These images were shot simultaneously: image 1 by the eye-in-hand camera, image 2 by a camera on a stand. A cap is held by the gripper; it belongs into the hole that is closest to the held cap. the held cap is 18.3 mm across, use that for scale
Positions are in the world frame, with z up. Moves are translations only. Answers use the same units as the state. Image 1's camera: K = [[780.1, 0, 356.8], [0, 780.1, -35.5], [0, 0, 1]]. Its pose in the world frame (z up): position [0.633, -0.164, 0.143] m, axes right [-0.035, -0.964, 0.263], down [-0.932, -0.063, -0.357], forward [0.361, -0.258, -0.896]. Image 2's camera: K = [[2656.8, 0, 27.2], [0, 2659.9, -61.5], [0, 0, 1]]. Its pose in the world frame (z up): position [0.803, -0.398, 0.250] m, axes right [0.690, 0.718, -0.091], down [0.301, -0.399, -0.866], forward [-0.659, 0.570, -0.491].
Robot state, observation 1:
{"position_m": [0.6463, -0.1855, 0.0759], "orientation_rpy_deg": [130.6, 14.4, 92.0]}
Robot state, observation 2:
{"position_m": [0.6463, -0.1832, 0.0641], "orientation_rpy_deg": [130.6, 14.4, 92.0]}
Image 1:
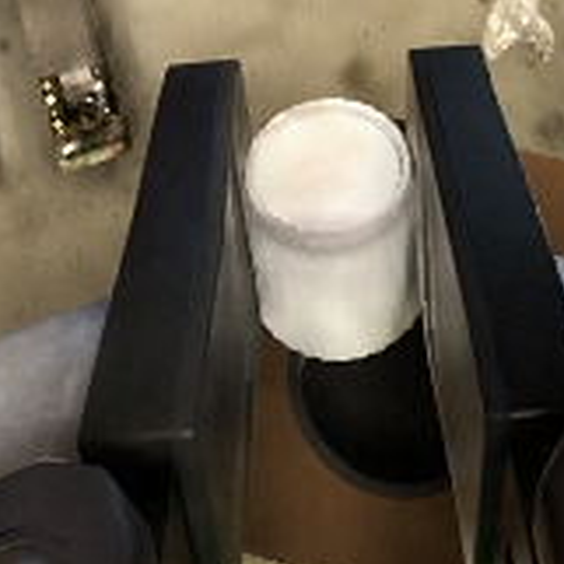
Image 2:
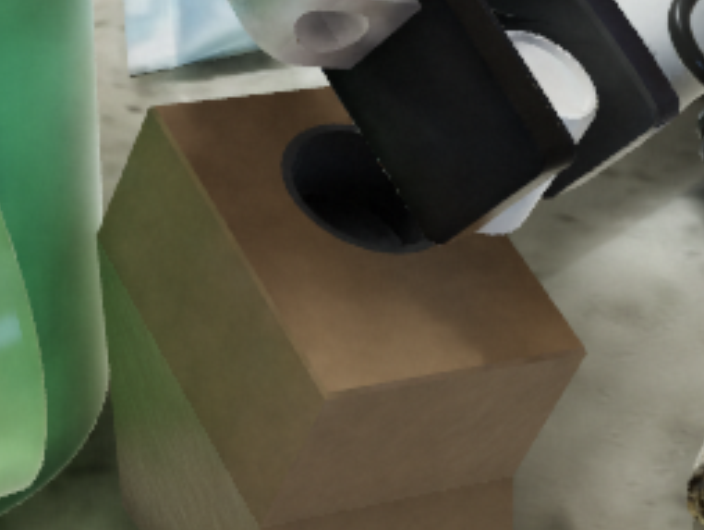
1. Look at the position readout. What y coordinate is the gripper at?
-0.1832
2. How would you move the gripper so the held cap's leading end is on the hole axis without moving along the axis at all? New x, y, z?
[0.6389, -0.1887, 0.0678]
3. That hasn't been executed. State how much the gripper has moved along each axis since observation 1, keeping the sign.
[0.0000, 0.0023, -0.0118]
